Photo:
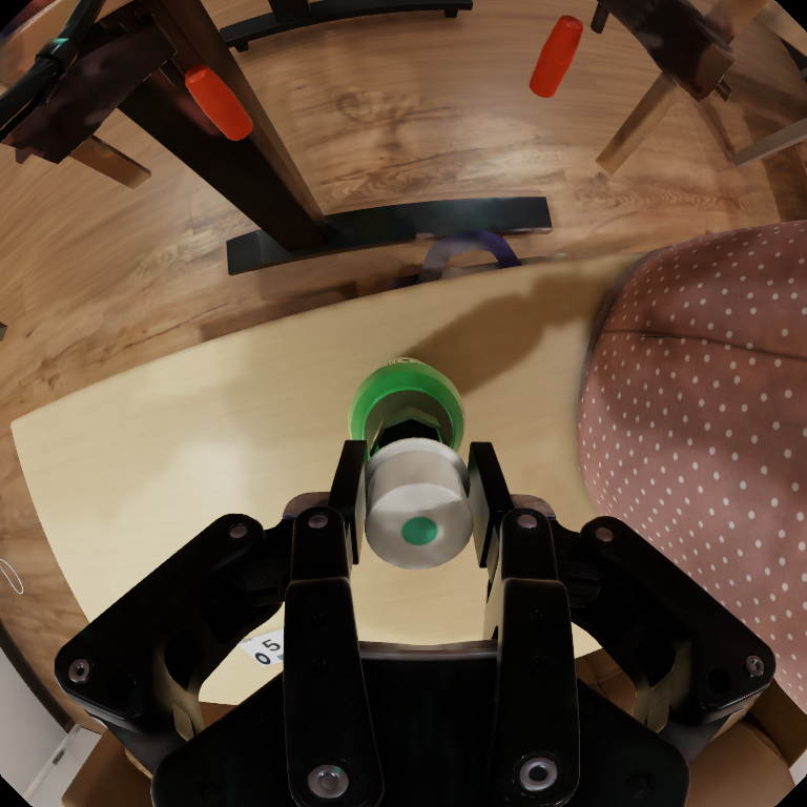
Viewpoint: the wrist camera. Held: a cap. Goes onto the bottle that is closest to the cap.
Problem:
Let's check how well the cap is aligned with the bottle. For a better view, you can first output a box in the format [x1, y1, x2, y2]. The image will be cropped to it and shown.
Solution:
[310, 380, 510, 580]
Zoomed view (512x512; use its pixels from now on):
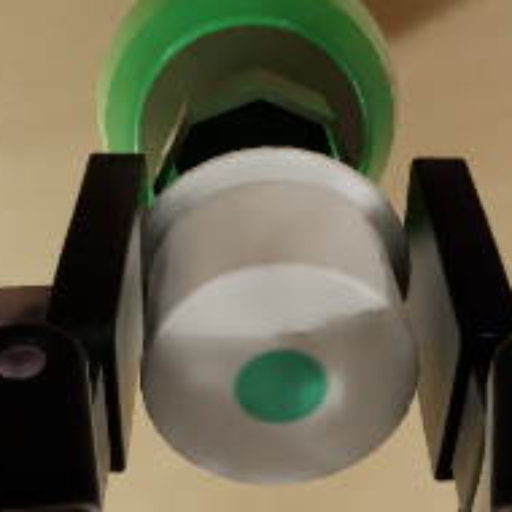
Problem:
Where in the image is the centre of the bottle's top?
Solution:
(256, 192)
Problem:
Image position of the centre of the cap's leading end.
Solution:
(269, 275)
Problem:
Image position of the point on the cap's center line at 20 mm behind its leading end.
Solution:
(280, 368)
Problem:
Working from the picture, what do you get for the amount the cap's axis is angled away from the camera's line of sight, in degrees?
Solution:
31 deg
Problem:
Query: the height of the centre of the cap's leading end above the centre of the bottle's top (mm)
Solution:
14.6 mm
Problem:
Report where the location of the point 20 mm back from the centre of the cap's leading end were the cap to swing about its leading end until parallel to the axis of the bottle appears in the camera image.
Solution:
(277, 340)
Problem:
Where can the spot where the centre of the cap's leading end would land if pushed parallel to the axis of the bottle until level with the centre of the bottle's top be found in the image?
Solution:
(264, 239)
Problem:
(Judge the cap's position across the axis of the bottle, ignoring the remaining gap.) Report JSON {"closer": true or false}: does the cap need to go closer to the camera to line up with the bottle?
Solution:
{"closer": true}
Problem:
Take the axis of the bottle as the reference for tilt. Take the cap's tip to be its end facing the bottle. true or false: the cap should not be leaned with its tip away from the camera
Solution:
false
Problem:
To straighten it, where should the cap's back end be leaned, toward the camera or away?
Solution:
It should be leaned toward the camera.
